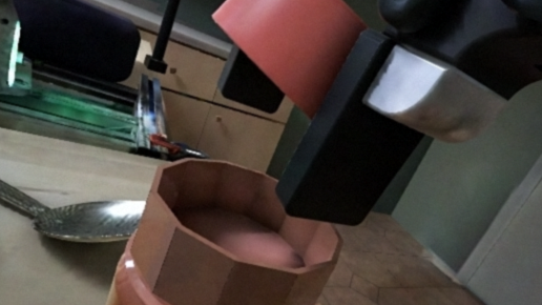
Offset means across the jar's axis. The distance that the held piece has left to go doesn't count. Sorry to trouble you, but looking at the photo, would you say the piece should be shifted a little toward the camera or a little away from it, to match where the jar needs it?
toward
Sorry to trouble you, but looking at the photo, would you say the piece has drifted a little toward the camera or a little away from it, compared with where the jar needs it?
away
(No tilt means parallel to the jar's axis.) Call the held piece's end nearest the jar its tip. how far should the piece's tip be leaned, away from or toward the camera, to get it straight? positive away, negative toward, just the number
+6°
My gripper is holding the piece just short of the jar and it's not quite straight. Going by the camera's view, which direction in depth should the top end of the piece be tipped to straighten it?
Toward the camera
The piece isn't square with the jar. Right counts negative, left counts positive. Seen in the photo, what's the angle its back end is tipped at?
-21°
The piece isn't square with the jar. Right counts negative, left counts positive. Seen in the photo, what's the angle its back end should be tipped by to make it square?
21°
